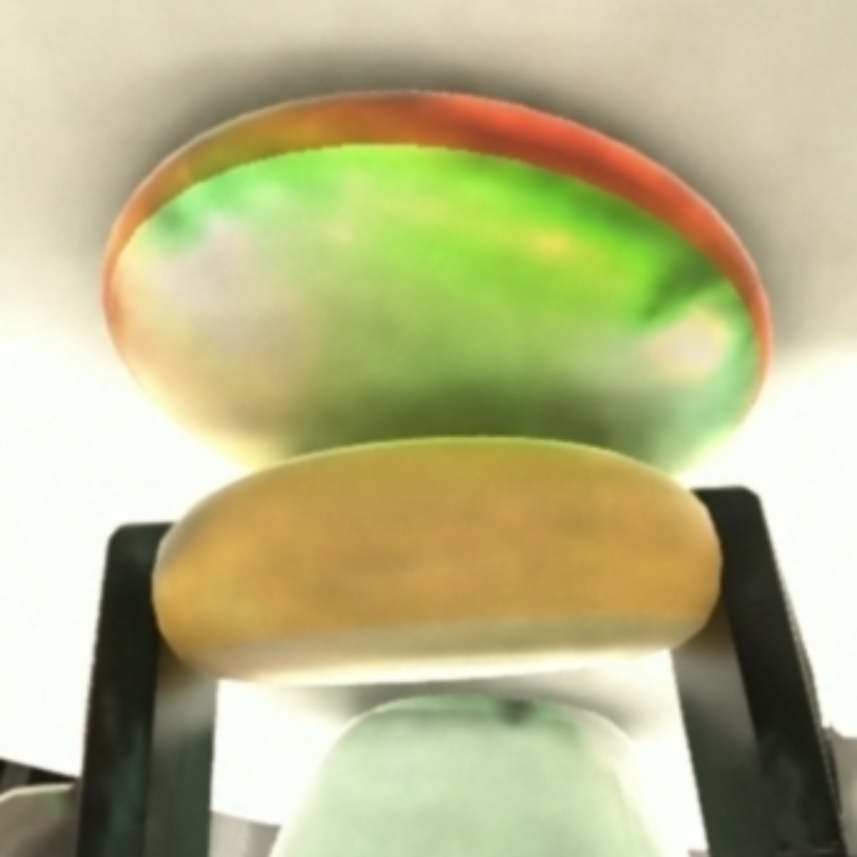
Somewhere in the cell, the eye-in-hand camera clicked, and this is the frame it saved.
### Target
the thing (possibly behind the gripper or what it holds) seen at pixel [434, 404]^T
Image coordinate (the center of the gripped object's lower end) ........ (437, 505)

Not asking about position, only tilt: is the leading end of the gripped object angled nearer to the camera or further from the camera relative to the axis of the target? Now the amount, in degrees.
12 degrees nearer

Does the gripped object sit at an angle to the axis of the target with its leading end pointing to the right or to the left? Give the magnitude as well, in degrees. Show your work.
Leading end at (437, 505)
10 mm back along its center line: (443, 590)
If it were straight, that would be at (430, 585)
The difference has a component of 13.0 px to the right
At about 8.8 px/mm, that's 13.0 / 8.8 = 1.5 mm
Its back end leans asin(1.5 / 10) = 9° that way, so its leading end points to the left
Final answer: 9 degrees left

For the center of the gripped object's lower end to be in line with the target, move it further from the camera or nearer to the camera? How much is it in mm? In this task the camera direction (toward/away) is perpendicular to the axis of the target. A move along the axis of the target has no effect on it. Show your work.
Leading end at (437, 505), target at (434, 404)
Gap along the axis ≈ 10.0 mm
Pushed straight on, it lands at (444, 433)
Its miss has a component of 28.6 px further from the camera
Scale that way ≈ 4.49 px/mm
Offset = 28.6 / 4.49 = 6.4 mm
Final answer: 6.4 mm nearer
